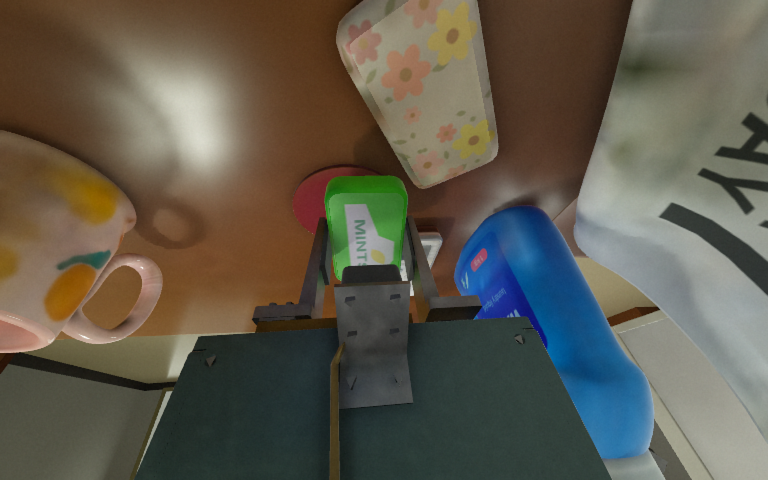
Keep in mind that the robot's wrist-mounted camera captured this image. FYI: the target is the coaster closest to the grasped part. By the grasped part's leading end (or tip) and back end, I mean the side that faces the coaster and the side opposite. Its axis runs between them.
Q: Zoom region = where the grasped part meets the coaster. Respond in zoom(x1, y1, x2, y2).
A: zoom(230, 20, 520, 310)
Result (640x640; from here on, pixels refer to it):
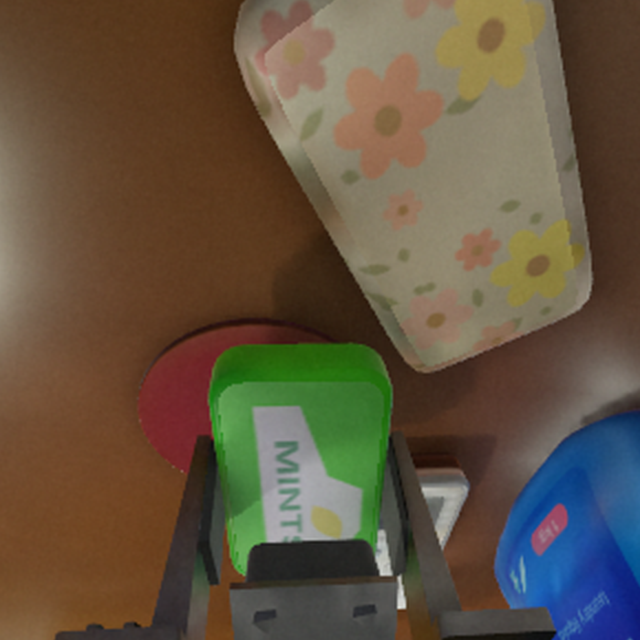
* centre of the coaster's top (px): (261, 422)
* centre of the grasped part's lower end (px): (301, 455)
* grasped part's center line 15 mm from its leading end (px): (303, 482)
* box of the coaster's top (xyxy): [138, 324, 378, 491]
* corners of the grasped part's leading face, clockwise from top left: (212, 342), (384, 341), (366, 537), (237, 542)
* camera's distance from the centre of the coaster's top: 21.5 cm
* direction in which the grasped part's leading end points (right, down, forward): [-0.09, -0.64, 0.77]
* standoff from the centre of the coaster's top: 27.2 mm
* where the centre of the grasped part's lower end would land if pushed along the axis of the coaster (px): (297, 399)
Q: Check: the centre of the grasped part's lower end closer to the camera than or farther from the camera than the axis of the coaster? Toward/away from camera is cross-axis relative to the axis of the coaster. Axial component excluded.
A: closer
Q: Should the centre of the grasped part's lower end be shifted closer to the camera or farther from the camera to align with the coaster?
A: farther
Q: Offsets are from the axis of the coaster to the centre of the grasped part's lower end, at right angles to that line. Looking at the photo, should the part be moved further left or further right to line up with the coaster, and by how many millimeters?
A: Further left, 14.2 mm
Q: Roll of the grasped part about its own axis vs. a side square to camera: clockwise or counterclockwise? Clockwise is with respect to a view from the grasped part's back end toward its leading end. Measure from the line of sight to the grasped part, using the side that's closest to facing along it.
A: clockwise
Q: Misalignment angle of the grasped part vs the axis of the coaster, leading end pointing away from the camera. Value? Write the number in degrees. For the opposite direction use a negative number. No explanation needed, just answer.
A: 14
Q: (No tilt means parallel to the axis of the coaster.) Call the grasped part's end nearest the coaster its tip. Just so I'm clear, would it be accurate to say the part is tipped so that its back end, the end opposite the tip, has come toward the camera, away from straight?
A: Yes
